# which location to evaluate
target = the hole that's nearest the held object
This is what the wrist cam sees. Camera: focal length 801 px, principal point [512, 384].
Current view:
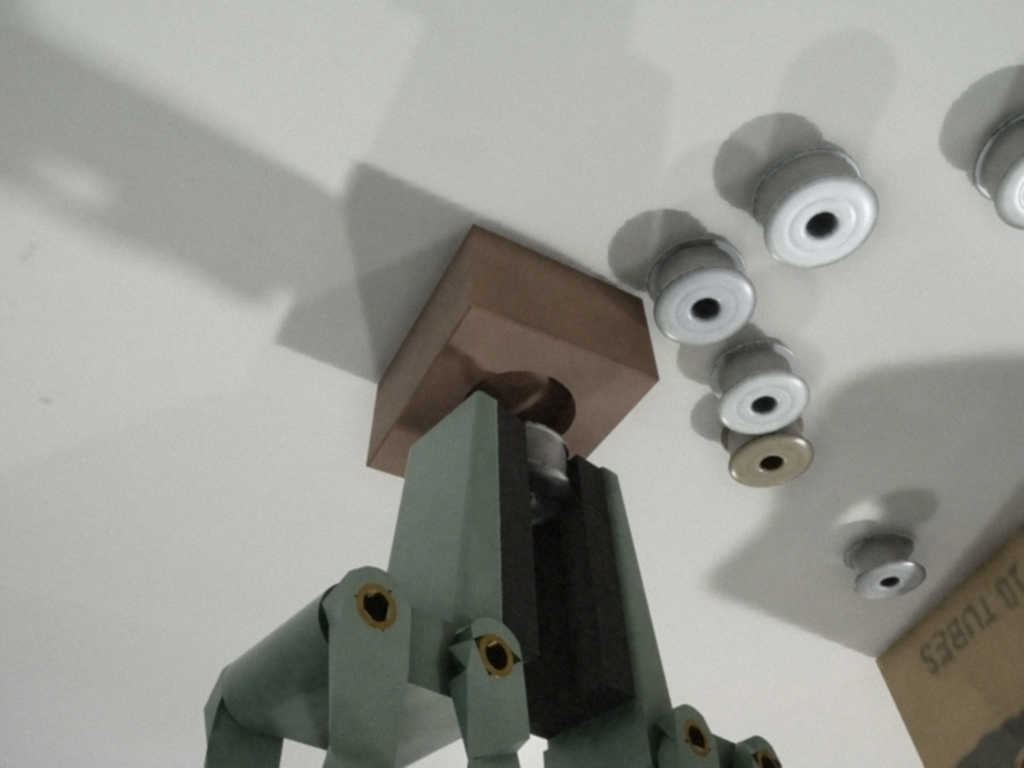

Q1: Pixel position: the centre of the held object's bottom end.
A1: [516, 453]

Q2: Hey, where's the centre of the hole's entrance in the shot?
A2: [518, 412]

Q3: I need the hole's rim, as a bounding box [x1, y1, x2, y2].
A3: [461, 370, 575, 450]

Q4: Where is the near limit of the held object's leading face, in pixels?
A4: [515, 417]

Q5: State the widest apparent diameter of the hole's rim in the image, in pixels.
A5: 115 px

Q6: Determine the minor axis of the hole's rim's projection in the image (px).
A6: 79 px

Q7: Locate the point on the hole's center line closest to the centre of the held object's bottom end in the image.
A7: [519, 442]

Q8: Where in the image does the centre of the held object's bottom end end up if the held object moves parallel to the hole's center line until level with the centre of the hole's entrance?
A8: [515, 423]

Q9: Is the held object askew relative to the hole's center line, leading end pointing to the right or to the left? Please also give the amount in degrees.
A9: Right, 0.1°

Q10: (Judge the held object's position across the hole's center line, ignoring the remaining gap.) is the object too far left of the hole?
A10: yes

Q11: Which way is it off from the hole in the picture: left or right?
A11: Left

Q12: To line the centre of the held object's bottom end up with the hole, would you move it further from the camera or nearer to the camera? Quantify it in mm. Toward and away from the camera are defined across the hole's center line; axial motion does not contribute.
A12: Nearer, 3.6 mm

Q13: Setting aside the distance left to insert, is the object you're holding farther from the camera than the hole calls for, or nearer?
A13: Farther
